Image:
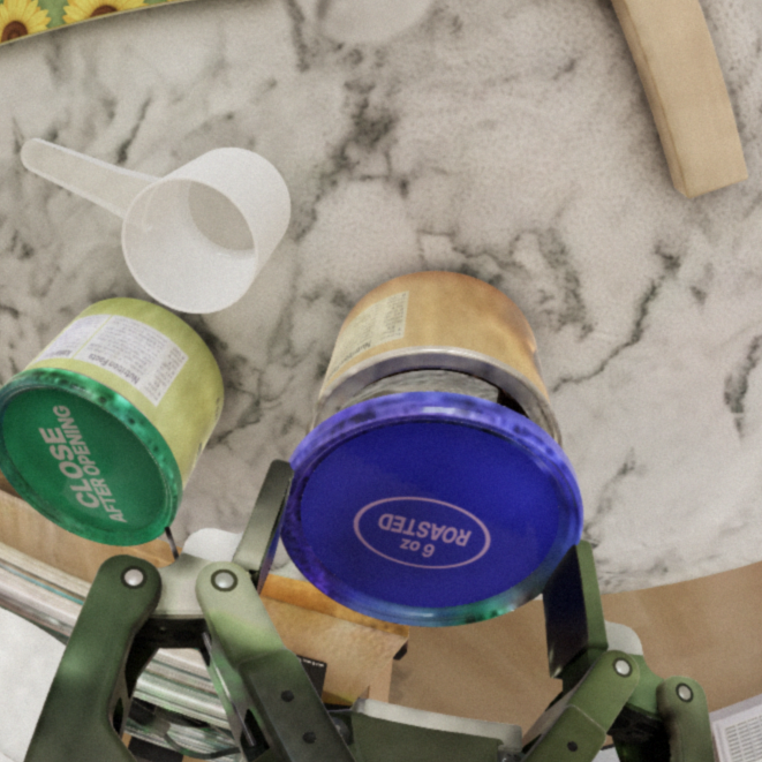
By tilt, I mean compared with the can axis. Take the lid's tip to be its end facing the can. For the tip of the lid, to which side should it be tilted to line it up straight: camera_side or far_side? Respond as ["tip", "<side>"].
["tip", "camera_side"]
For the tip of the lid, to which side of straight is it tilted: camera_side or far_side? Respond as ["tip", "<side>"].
["tip", "far_side"]
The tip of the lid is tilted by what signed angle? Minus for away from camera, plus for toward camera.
-2.5°
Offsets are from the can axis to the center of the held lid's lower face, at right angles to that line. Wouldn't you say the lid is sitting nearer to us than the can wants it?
Yes
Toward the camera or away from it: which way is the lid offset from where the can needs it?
Toward
